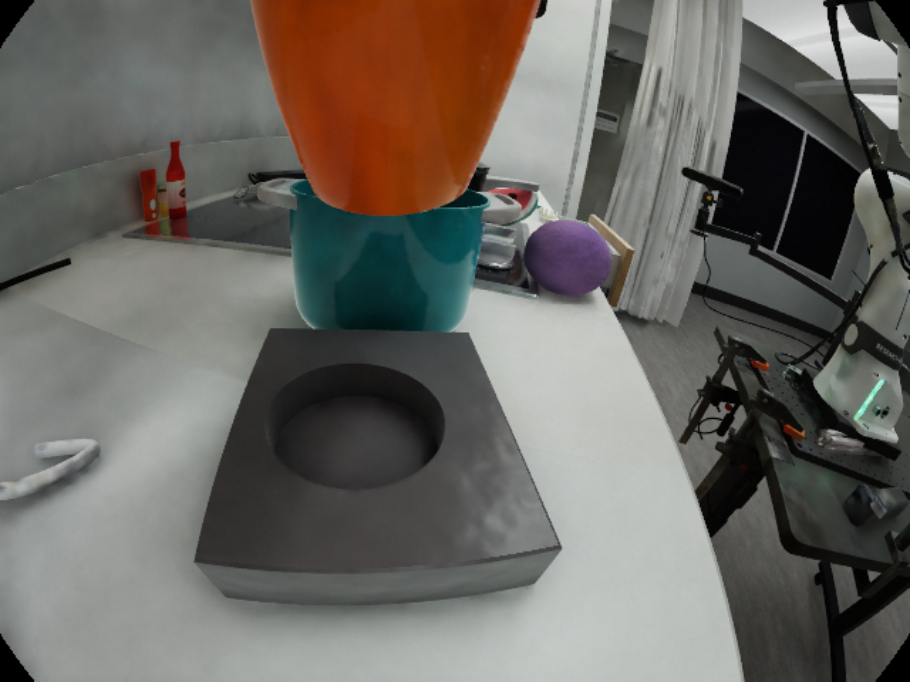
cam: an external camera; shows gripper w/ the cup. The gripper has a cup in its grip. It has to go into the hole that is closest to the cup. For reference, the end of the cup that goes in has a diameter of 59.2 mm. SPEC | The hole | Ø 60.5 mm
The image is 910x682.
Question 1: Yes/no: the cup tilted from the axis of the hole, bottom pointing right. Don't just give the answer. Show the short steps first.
Bottom at (390,176)
50 mm back along its center line: (393,24)
If it were straight, that would be at (410,30)
The difference has a component of 18.8 px left
At about 3.44 px/mm, that's 18.8 / 3.44 = 5.5 mm
Its tail end leans asin(5.5 / 50) = 6° that way, so its bottom points right
Answer: yes
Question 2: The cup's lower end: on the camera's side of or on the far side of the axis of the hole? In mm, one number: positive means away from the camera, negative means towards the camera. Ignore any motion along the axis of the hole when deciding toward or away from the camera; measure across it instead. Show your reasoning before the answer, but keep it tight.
Bottom at (390,176), hole at (354,415)
Gap along the axis ≈ 71.6 mm
Pushed straight in, it lands at (377,359)
Its miss has a component of 56.0 px away from the camera
Scale that way ≈ 1.68 px/mm
Offset = 56.0 / 1.68 = 33.3 mm
Answer: 33.3
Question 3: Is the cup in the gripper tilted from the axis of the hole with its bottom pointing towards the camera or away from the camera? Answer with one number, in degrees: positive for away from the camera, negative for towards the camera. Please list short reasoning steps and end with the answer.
If it were straight, the cup would be seen about 84° from end-on
It's seen about 63° from end-on
Its tail end leans 84 - 63 = 21° towards the camera, so its bottom points away from the camera
Answer: 21
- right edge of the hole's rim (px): (444,415)
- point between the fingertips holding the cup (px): (502,11)
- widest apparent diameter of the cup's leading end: 157 px
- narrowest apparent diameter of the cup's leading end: 70 px
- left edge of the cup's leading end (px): (313,180)
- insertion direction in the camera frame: [-0.14, 0.85, 0.50]
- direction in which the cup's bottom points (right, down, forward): [-0.09, 0.62, 0.78]
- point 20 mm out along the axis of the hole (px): (353,366)
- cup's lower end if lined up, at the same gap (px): (359,189)
